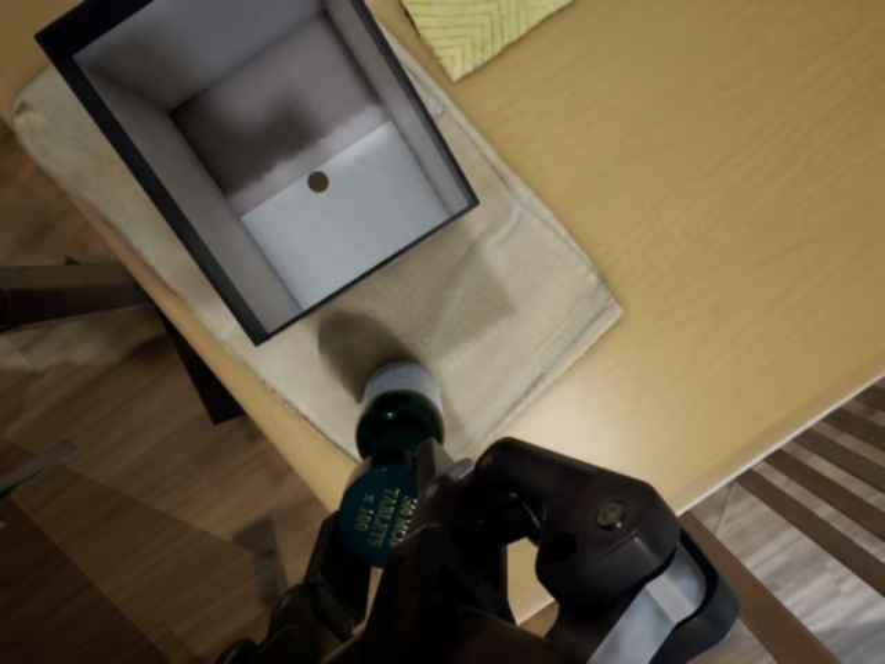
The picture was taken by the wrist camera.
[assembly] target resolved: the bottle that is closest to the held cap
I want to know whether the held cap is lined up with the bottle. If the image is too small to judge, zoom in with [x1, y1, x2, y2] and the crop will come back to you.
[270, 330, 500, 560]
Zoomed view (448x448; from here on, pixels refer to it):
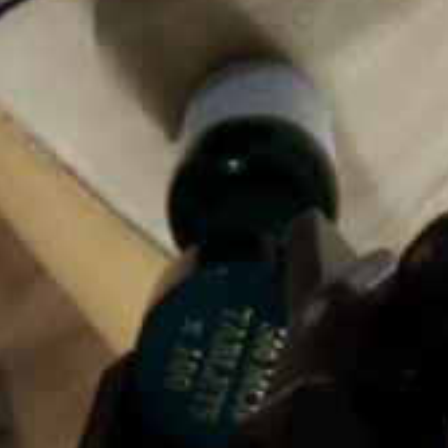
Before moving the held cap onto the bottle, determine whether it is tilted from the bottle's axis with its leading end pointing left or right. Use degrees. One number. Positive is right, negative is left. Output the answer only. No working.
+1.2
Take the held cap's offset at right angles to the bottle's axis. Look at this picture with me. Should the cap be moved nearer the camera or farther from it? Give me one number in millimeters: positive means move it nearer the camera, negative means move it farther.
-8.3 mm
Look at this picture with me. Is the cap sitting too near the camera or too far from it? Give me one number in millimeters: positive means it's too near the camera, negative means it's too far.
+8.3 mm
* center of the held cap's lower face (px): (247, 329)
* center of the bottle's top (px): (252, 241)
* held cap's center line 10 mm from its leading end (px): (245, 358)
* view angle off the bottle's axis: 23.4°
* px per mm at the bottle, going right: 3.9
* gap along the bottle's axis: 0.0599 m
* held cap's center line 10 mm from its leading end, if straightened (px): (246, 357)
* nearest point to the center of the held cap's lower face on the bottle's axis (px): (247, 370)
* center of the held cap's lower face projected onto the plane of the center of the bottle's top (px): (252, 210)
